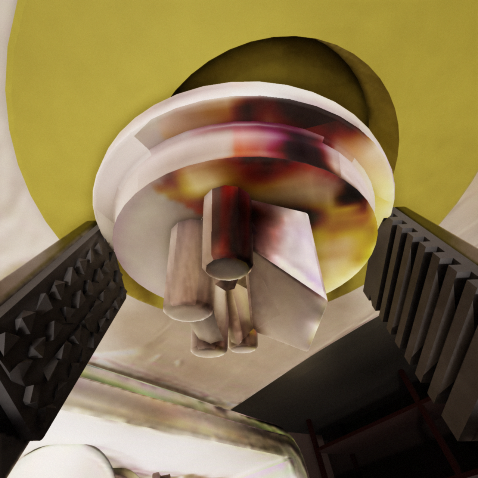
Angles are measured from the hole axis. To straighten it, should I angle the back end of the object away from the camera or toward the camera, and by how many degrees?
Toward the camera, 10 degrees
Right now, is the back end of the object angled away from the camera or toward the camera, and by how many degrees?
Away from the camera, 10 degrees
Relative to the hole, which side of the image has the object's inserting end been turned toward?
Right
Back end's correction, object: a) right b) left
a
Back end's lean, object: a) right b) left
b
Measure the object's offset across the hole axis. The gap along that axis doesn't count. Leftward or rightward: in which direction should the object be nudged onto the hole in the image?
Rightward
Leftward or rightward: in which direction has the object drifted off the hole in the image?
Leftward
